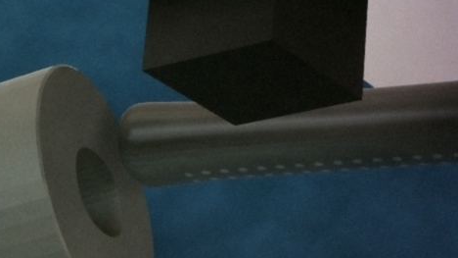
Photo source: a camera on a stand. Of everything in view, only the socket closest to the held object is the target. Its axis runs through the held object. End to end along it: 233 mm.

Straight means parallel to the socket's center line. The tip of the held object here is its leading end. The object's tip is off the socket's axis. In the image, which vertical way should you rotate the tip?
Down
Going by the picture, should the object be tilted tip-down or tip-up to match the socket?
tip-down
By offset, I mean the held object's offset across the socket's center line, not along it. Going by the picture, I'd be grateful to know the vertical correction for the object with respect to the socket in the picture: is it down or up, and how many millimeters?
Down, 8.0 mm
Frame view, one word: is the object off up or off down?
up
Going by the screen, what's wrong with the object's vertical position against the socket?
It's high
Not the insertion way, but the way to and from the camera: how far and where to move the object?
2.4 mm closer to the camera
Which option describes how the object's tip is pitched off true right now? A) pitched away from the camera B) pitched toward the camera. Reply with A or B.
A
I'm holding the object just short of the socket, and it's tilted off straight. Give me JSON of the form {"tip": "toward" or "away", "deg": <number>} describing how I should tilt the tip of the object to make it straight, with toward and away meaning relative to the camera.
{"tip": "toward", "deg": 6}
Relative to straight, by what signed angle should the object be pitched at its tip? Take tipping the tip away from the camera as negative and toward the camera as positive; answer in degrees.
+6°
